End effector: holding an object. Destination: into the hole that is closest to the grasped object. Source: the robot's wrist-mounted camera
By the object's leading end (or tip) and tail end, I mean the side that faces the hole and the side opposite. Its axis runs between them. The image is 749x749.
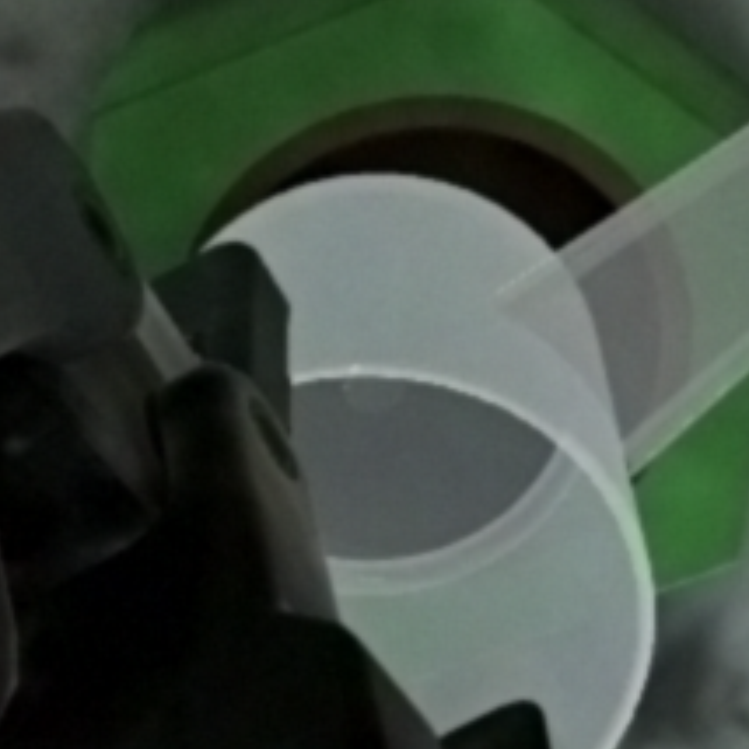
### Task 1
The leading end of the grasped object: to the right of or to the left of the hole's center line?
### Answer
Left
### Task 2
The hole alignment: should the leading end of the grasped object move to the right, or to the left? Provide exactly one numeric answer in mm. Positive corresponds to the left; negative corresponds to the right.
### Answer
-5.4
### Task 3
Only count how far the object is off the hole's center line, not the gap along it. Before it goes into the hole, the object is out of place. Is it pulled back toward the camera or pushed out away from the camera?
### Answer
Pushed out
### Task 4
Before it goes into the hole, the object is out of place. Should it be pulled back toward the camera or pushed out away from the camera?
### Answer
Pulled back
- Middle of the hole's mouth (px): [430, 349]
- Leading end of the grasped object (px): [374, 382]
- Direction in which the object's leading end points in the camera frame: [-0.03, -0.37, 0.93]
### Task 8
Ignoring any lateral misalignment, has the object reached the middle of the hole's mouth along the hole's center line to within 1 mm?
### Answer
No
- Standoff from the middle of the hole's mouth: 3.3 mm
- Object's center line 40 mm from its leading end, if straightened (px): [357, 588]
